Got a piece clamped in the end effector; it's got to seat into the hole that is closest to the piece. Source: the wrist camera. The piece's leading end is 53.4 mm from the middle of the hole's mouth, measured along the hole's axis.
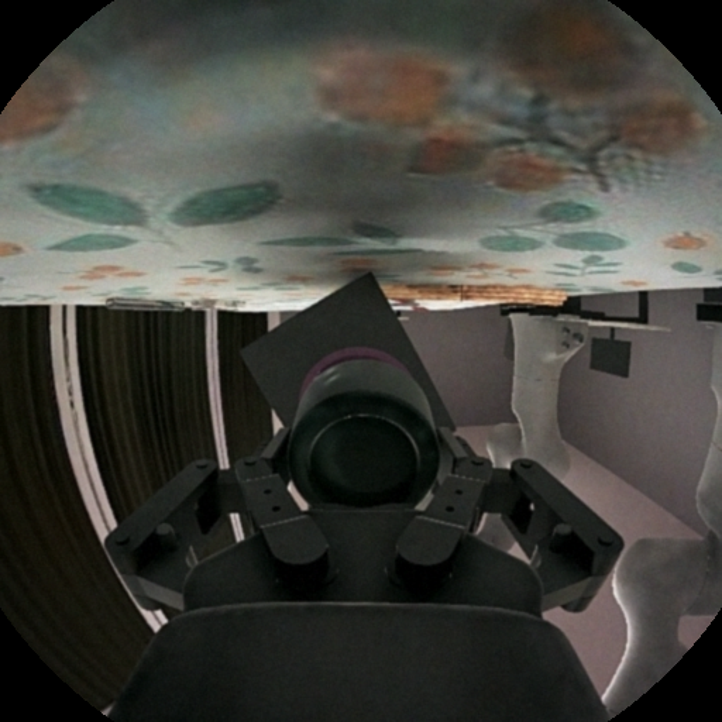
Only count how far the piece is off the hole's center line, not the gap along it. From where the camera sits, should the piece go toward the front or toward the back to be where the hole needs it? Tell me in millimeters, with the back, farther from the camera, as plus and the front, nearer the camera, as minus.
+5 mm
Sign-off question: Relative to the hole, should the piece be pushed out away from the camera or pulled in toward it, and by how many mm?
Out away from the camera, 5 mm
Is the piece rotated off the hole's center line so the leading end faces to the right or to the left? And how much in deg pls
0°
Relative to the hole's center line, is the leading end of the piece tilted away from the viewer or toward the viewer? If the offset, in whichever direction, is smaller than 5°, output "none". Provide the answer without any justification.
none
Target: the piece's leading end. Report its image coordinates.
[363, 427]
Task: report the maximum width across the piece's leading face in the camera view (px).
135 px
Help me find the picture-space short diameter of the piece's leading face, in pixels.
125 px
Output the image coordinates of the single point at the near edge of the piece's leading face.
[368, 359]
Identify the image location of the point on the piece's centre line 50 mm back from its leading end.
[363, 469]
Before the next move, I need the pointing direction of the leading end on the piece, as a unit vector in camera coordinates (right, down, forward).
[0.01, -0.14, 0.99]
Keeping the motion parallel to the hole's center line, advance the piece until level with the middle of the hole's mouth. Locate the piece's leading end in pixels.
[364, 402]
